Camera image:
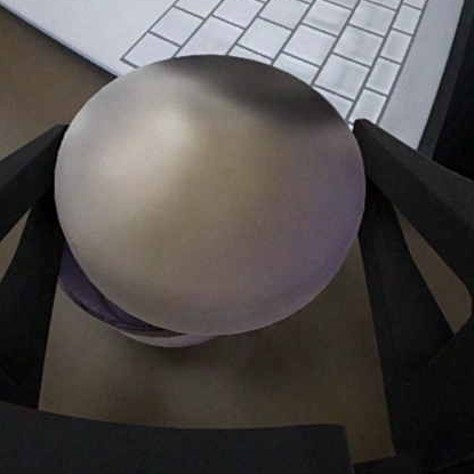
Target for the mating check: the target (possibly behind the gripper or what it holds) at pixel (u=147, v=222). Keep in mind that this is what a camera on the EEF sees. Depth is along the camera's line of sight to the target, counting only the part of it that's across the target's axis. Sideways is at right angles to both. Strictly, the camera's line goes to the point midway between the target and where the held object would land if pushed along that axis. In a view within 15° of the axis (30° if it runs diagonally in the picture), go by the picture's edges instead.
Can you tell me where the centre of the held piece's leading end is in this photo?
[209, 195]
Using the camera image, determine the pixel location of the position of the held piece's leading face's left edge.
[68, 237]
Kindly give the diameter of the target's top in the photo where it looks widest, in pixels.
219
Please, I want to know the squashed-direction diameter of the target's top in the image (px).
200
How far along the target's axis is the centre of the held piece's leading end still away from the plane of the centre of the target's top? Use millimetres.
19.2 mm
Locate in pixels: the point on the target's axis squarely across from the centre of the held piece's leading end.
[132, 197]
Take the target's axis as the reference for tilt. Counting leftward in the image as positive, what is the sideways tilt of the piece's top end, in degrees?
-7°
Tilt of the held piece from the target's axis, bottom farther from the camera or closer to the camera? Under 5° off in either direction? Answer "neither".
neither
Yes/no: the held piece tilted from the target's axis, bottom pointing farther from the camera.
no
